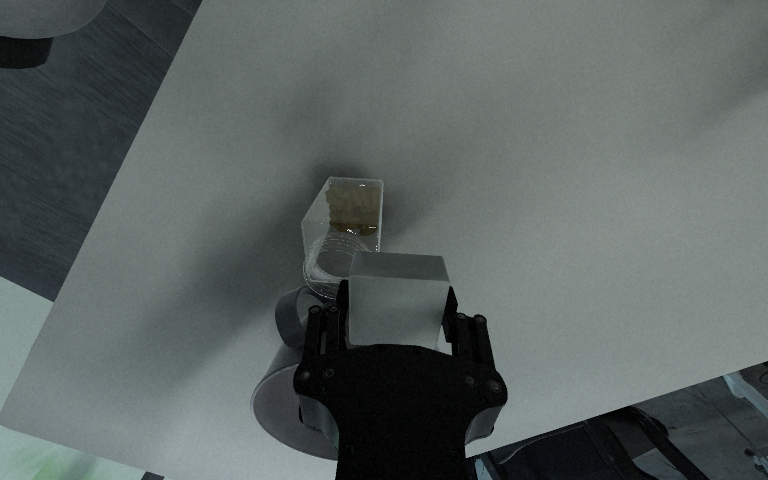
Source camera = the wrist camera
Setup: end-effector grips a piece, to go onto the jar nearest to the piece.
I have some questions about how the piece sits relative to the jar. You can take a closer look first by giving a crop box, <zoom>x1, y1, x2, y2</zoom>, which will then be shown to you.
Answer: <zoom>260, 110, 530, 380</zoom>
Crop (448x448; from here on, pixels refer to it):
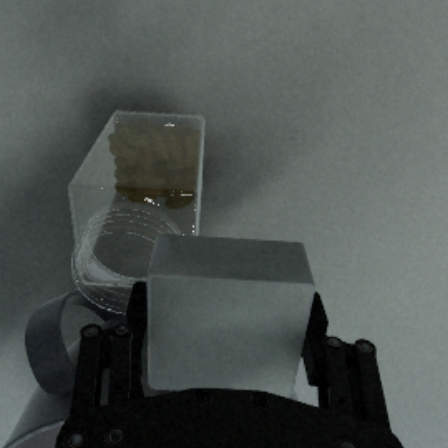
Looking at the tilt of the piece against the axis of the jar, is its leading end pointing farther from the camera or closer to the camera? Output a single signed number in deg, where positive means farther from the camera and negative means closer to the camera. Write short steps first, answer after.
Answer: Leading end at (225, 295)
20 mm back along its center line: (225, 330)
If it were straight, that would be at (225, 332)
The difference has a component of 1.7 px closer to the camera
At about 1.91 px/mm, that's 1.7 / 1.91 = 0.9 mm
Its tail end leans asin(0.9 / 20) = 3° that way, so its leading end points farther from the camera
Final answer: +3
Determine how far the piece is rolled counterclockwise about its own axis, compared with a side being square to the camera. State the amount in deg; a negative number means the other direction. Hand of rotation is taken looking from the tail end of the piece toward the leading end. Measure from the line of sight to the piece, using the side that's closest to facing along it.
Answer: -4
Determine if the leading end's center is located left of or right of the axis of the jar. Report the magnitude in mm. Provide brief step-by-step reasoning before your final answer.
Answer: Leading end at (225, 295), jar at (125, 275)
Gap along the axis ≈ 4.4 mm
Pushed straight on, it lands at (225, 288)
Its miss has a component of 100.5 px right
Scale that way ≈ 2.39 px/mm
Offset = 100.5 / 2.39 = 42.1 mm
Final answer: right, 42.1 mm
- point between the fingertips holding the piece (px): (225, 308)
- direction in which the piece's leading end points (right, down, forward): [0.03, -0.49, 0.87]
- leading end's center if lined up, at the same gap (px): (123, 281)
